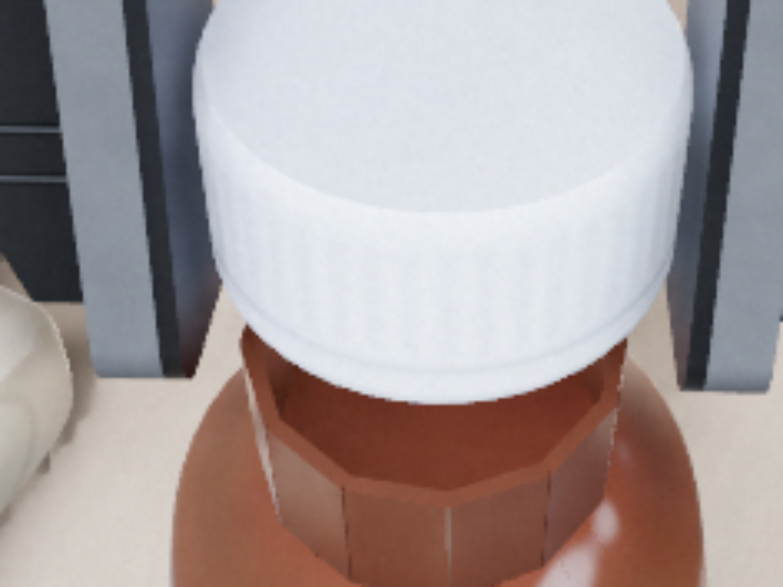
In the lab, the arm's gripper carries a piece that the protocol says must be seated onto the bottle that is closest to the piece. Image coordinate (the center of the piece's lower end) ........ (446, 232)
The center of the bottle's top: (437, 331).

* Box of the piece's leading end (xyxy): [216, 84, 672, 413]
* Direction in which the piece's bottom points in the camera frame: [-0.06, 0.73, 0.68]
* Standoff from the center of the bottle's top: 5.8 mm
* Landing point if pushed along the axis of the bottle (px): (447, 271)
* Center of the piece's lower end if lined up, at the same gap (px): (437, 292)
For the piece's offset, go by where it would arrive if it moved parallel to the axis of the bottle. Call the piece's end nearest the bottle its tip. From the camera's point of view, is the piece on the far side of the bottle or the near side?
The far side
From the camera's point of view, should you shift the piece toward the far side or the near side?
The near side
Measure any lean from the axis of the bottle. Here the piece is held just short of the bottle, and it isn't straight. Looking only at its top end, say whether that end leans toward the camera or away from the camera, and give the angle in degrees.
Away from the camera, 7.5°
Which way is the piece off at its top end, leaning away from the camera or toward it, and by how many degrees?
Away from the camera, 7.5°
